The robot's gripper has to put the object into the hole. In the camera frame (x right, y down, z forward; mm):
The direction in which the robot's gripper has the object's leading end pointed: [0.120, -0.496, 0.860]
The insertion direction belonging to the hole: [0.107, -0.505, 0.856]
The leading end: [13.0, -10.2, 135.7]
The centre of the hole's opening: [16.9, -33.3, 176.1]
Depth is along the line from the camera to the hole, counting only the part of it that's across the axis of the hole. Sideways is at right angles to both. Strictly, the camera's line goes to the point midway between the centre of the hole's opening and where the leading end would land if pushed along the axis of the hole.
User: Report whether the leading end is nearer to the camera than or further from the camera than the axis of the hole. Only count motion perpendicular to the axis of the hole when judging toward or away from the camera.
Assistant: Nearer

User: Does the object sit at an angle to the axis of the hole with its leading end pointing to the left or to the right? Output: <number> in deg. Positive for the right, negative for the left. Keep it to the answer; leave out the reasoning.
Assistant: 1

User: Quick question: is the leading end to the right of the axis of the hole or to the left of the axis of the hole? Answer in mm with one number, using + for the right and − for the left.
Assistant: 1

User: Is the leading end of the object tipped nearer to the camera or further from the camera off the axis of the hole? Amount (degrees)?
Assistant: Further, 1 degree
